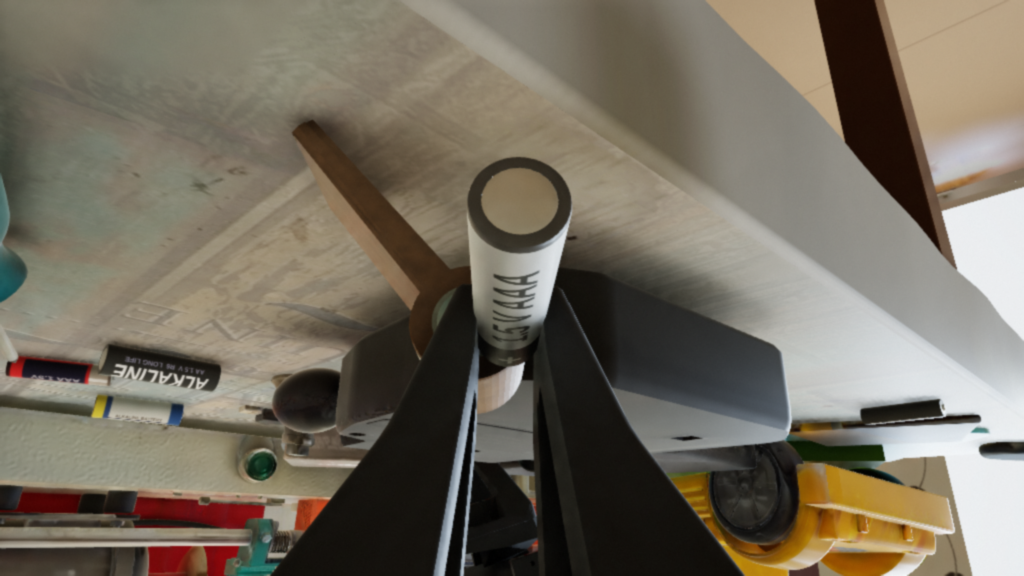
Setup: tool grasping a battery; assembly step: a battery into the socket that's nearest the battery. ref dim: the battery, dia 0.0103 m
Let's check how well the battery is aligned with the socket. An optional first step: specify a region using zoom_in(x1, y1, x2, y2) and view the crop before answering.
zoom_in(340, 210, 580, 450)
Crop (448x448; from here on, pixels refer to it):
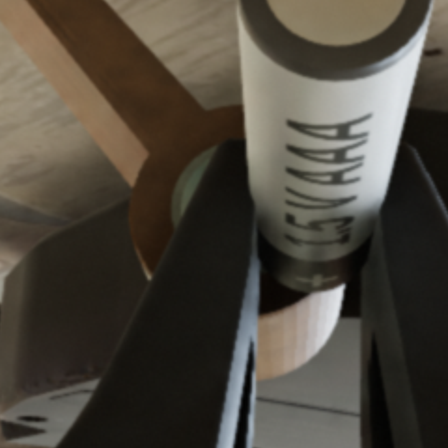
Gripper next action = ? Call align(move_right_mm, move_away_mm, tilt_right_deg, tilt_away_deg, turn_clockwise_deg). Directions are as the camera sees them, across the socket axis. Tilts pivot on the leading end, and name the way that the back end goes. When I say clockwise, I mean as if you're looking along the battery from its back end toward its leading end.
align(-6.2, 5.4, 0, -1, 0)
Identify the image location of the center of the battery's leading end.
(312, 241)
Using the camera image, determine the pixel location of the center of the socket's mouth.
(243, 206)
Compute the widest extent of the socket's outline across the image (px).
124 px
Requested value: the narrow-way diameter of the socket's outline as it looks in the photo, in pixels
117 px
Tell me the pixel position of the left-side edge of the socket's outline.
(180, 208)
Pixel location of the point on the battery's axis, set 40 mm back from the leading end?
(332, 19)
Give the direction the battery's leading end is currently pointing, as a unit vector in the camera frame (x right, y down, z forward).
[-0.03, 0.38, 0.92]
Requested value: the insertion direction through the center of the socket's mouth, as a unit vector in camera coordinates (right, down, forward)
[-0.03, 0.37, 0.93]
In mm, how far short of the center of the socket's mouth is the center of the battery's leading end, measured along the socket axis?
6.3 mm
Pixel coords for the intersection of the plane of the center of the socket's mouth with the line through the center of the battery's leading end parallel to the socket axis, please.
(311, 261)
